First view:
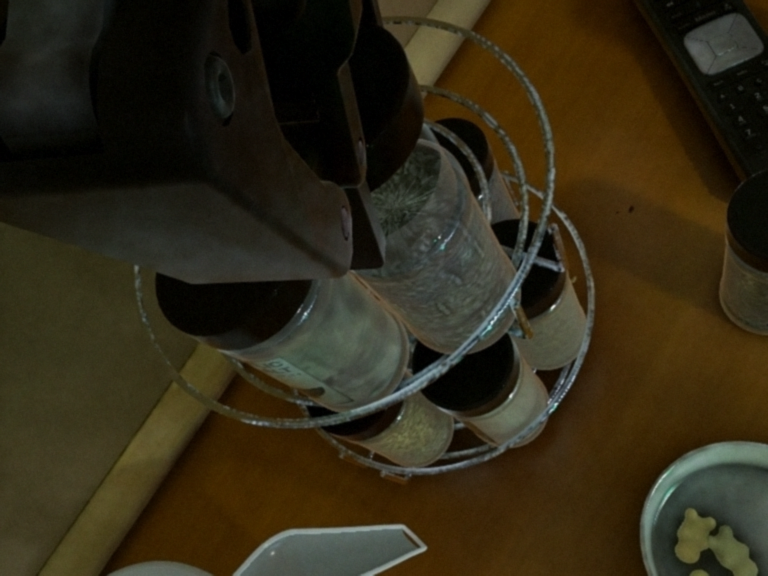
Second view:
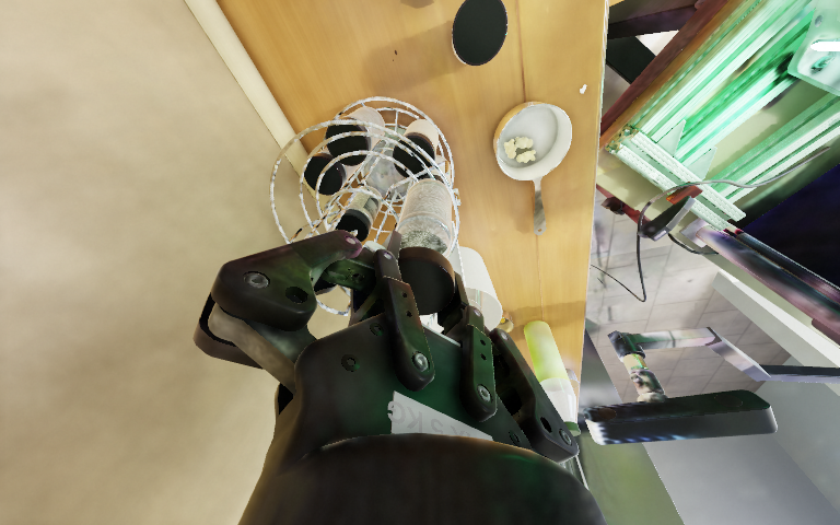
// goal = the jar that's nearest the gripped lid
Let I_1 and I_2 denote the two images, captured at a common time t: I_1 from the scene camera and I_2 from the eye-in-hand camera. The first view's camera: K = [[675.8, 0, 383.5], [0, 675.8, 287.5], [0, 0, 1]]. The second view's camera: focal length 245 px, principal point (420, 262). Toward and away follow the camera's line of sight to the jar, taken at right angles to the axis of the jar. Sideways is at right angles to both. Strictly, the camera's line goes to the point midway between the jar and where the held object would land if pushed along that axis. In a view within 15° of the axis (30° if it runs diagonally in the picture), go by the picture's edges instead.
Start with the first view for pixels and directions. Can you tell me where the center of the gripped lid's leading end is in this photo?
(332, 129)
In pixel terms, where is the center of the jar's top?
(389, 202)
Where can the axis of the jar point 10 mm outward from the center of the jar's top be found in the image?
(375, 184)
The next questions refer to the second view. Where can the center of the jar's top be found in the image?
(422, 243)
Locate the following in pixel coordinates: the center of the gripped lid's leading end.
(418, 276)
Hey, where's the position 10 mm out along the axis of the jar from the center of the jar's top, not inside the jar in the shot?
(421, 251)
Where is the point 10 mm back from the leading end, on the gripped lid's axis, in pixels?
(416, 286)
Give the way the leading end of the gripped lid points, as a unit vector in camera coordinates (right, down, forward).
[0.09, -0.57, 0.82]
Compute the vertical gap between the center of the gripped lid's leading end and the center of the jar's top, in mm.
36.2
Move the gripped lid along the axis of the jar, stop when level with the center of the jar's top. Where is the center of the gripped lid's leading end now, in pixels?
(423, 243)
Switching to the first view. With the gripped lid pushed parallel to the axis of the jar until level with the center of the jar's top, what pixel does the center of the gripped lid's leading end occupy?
(389, 205)
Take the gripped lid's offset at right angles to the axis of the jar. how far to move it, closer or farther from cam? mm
farther, 1.0 mm
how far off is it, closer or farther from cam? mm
closer, 1.0 mm
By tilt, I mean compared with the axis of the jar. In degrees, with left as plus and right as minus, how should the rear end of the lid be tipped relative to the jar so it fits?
+5°
